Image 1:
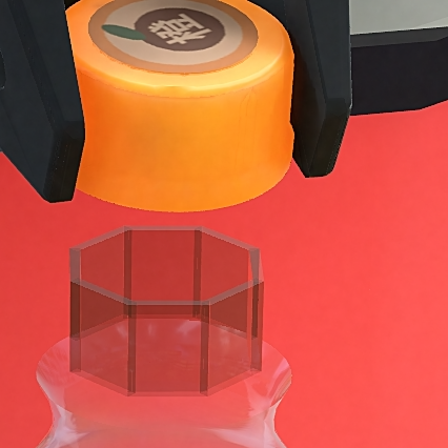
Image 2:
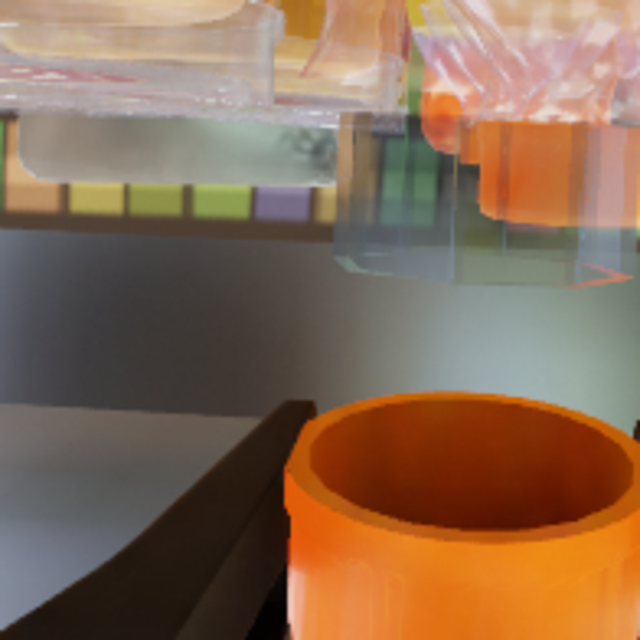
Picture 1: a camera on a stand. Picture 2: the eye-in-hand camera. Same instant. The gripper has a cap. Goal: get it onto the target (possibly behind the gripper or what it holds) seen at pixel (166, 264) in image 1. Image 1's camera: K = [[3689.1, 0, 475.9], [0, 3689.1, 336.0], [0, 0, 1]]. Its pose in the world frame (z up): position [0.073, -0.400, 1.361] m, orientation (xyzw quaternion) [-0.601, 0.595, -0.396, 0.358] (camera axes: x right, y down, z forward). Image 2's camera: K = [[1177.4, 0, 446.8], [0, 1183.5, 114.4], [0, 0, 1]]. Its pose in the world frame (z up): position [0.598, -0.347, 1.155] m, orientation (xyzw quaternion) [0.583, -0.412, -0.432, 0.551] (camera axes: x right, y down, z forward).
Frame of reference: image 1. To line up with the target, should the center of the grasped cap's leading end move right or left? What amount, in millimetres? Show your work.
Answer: Leading end at (166, 147), target at (166, 264)
Gap along the axis ≈ 16.0 mm
Pushed straight on, it lands at (164, 262)
Its miss has a component of 1.2 px left
Scale that way ≈ 7.88 px/mm
Offset = 1.2 / 7.88 = 0.2 mm
Answer: Right, 0.2 mm

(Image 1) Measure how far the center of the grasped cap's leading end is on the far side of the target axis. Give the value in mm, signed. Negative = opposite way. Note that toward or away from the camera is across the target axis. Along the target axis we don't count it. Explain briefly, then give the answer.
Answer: Image 1: leading end at (166, 147), target at (166, 264)
Image 2: leading end at (470, 455), target at (480, 267)
Let g be the gap along the axis, d the offset away from image 1's camera, and s the offset to the right in image 1
s ≈ -0.2 mm
In image 1 it looks 14.8 mm out along the axis: 0.91 g + 0.41 d = 14.8
In image 2 it looks 15.9 mm out along the axis: 0.99 g + 0.1 d - 0.03 s = 15.9
Solving: g = 16.0 mm, d = 0.6 mm
Answer: 0.6

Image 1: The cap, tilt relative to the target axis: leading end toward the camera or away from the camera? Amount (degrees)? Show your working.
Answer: If it were straight, the cap would be seen about 67° from end-on
It's seen about 60° from end-on
Its tail end leans 67 - 60 = 7° toward the camera, so its leading end points away from the camera
Answer: Away, 7°
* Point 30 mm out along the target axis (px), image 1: (169, 44)
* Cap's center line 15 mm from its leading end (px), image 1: (172, 41)
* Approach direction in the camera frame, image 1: [-0.05, 0.90, 0.43]
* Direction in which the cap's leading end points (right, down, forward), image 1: [-0.09, 0.84, 0.54]
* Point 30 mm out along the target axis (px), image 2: (463, 619)
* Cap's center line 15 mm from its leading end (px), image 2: (462, 622)
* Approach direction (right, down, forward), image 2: [0.05, -1.00, 0.02]
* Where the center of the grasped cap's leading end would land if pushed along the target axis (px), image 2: (480, 267)
